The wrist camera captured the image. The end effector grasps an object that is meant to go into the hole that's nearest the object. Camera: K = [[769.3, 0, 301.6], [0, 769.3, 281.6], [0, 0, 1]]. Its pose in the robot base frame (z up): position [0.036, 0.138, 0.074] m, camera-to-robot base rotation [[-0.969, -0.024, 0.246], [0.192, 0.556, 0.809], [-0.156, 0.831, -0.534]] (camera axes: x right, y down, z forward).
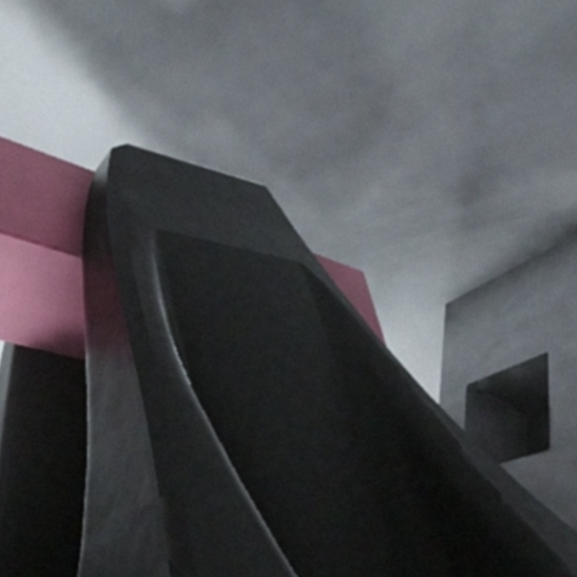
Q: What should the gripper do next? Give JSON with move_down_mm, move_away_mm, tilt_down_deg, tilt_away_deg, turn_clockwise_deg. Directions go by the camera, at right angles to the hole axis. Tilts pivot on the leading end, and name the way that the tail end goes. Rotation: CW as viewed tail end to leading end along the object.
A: {"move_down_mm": -0.5, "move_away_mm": -6.5, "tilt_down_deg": -6, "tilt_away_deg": 10, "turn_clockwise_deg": 18}

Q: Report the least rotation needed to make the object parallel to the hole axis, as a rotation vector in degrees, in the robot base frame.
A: [7, 8, 5]

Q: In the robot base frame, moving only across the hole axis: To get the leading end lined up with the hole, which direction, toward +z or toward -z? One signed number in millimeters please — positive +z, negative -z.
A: 3

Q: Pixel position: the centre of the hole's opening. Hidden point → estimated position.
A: (504, 414)

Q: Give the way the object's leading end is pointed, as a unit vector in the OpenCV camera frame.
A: [0.80, 0.27, 0.54]

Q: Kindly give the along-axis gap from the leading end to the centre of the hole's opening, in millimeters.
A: 26 mm

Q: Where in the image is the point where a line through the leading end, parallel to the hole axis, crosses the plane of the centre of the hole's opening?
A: (477, 405)
